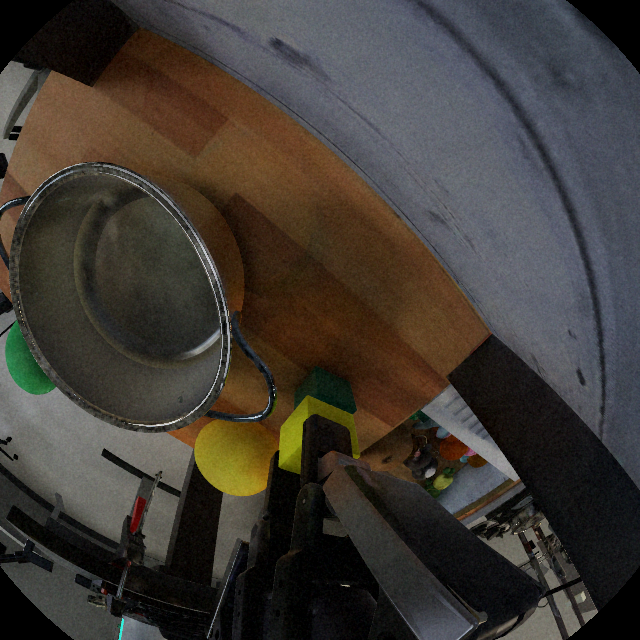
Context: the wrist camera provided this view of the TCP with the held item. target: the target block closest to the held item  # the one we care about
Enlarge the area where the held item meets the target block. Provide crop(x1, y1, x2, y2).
crop(260, 330, 420, 490)
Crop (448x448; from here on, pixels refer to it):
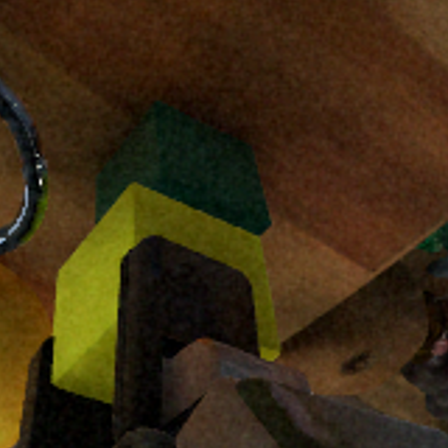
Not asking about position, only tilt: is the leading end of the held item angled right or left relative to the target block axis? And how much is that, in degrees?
Right, 1 degree
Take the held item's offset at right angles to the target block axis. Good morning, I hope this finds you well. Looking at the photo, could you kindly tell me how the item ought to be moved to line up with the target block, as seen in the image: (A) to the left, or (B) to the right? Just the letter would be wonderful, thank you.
B
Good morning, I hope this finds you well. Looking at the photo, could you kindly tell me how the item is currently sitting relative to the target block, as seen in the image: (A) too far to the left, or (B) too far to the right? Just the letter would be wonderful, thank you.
A
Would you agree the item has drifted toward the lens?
Yes
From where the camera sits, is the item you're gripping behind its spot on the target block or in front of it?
In front
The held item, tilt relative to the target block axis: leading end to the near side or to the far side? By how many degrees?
0 degrees
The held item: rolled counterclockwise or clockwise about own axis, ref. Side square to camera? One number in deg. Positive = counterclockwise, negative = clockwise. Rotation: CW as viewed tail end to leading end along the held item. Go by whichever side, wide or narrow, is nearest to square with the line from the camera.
-34
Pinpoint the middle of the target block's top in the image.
(183, 244)
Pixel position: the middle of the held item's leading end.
(157, 254)
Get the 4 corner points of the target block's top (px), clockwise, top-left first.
(163, 176), (275, 224), (200, 300), (92, 260)
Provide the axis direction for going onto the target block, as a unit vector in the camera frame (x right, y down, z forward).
[-0.07, -0.43, 0.90]
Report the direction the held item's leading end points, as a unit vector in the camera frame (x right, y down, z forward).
[-0.04, -0.43, 0.90]
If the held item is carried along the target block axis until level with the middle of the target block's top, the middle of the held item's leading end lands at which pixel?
(153, 200)
